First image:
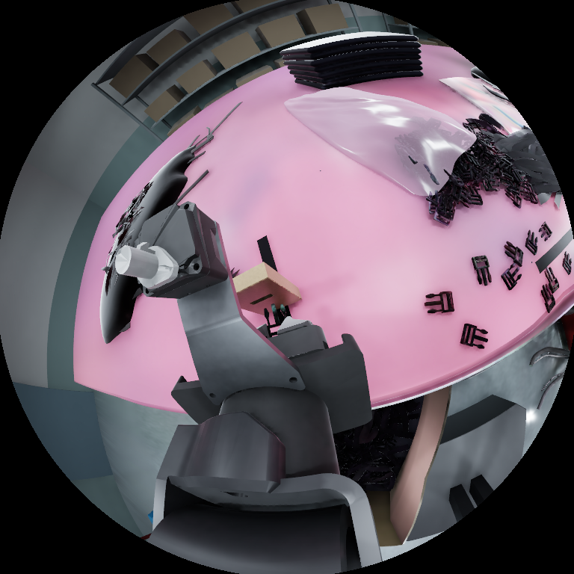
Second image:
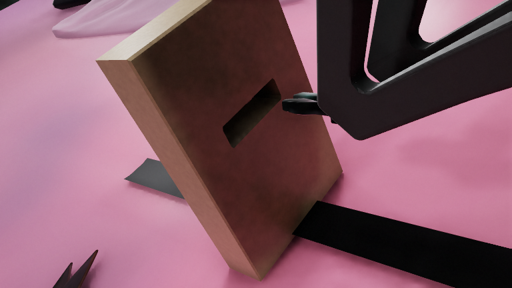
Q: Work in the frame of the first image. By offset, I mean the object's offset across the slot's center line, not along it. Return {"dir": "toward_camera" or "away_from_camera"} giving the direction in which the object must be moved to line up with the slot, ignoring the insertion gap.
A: {"dir": "away_from_camera"}

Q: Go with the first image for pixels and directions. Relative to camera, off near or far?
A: Near

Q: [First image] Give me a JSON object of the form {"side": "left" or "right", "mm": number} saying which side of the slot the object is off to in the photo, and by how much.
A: {"side": "right", "mm": 9.5}

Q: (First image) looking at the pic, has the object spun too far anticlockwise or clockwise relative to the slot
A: clockwise

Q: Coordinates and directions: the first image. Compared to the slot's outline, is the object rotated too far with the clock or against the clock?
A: with

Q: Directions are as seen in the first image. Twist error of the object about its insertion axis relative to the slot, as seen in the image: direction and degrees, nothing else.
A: clockwise 24.1°
